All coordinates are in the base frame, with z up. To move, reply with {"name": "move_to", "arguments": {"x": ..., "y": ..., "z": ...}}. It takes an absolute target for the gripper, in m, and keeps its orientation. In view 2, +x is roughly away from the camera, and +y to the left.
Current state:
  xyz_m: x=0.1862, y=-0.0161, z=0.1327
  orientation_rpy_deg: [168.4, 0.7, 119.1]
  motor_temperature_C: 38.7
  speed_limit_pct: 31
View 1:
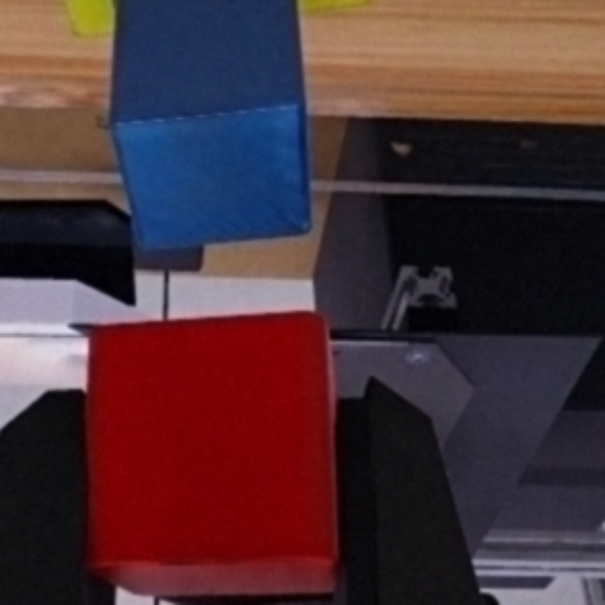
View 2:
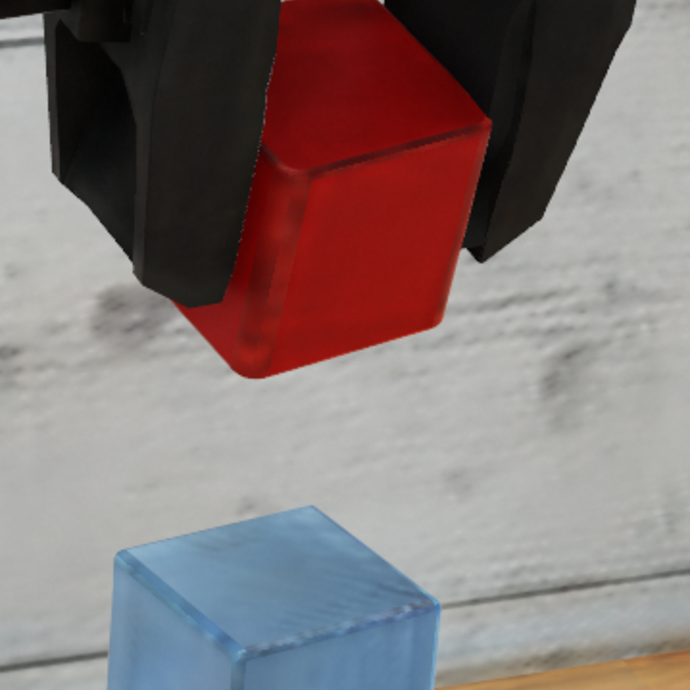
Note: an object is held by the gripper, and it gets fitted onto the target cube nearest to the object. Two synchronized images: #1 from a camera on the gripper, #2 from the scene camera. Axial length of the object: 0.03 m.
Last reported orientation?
[168.4, 0.7, 119.1]
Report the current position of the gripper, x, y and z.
x=0.1862, y=-0.0161, z=0.1327
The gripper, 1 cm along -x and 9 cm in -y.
{"name": "move_to", "arguments": {"x": 0.1762, "y": -0.1061, "z": 0.1327}}
